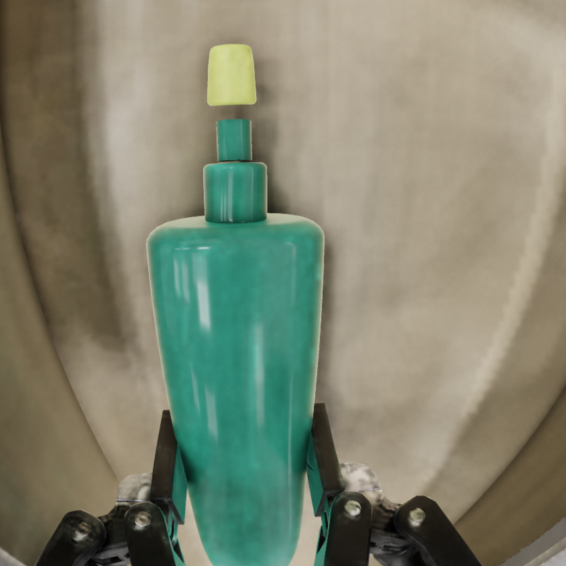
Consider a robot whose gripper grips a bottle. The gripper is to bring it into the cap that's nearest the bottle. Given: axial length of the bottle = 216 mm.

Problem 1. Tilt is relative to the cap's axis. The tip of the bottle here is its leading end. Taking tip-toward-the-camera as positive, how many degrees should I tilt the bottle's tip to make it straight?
11 degrees
